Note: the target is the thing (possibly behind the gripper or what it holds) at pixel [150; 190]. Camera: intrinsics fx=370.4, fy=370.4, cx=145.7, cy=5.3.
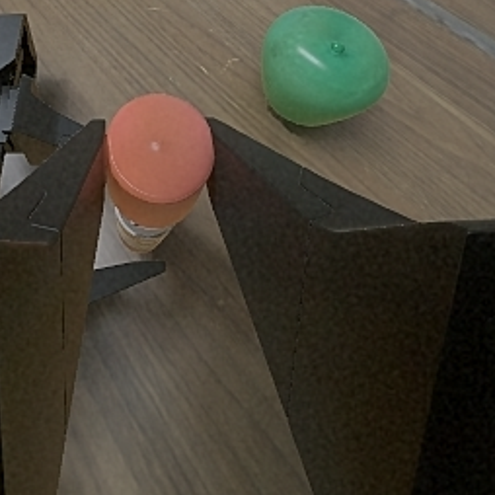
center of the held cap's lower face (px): (153, 175)
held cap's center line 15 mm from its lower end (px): (157, 156)
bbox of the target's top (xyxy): [116, 154, 184, 230]
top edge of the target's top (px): (150, 154)
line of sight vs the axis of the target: 11 degrees
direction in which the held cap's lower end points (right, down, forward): [-0.05, 0.67, 0.74]
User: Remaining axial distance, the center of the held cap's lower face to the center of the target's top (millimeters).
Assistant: Can't tell exactly when looking along the axis: about 20 to 36 mm. A side view would help.
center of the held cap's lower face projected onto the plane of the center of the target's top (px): (148, 195)
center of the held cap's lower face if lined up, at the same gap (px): (156, 169)
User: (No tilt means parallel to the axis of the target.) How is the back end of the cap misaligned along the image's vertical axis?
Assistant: Tilted up
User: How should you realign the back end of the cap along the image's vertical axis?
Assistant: Tilt it down
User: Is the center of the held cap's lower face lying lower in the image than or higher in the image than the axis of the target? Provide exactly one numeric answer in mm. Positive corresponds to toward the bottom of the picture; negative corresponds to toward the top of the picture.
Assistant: 1.5
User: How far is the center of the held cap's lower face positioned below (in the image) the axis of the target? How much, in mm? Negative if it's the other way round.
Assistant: 1.5
